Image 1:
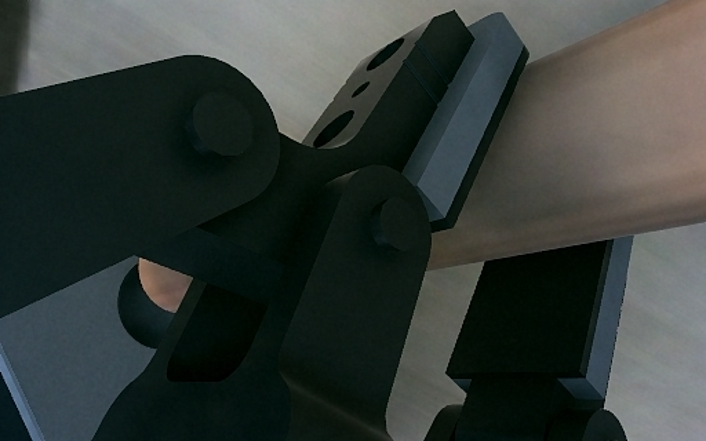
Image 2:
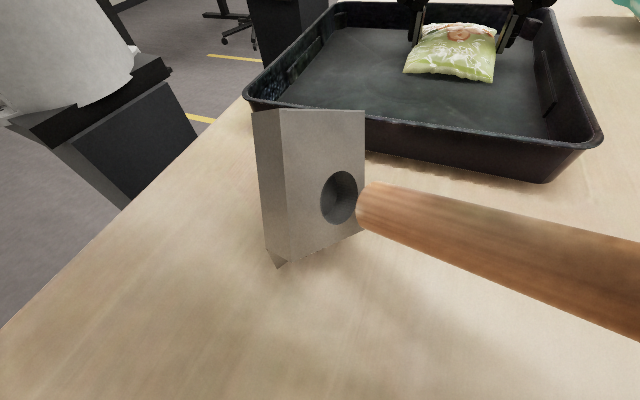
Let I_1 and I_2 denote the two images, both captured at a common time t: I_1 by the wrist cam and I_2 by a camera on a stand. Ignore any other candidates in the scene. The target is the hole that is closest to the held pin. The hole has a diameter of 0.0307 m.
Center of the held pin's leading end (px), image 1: (180, 269)
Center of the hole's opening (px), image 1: (167, 301)
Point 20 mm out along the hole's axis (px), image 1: (189, 296)
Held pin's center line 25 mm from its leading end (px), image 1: (219, 257)
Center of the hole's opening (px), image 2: (340, 198)
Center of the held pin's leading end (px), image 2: (369, 204)
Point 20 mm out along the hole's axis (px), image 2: (369, 204)
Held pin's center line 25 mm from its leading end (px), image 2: (411, 217)
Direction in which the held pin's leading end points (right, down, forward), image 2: [-0.67, -0.25, 0.70]
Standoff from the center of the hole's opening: 14.1 mm
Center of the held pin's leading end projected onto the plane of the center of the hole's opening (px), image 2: (350, 200)
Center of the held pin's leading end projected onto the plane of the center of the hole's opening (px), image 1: (165, 274)
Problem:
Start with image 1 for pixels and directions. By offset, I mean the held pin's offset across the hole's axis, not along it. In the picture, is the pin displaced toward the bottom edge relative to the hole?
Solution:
No
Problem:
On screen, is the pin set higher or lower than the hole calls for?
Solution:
higher
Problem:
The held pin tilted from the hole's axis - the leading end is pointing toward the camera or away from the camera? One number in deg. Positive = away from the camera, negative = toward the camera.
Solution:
-5
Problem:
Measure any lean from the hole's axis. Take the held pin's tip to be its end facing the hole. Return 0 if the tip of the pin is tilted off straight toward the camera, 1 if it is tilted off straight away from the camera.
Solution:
0
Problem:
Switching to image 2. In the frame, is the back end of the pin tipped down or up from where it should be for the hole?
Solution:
down
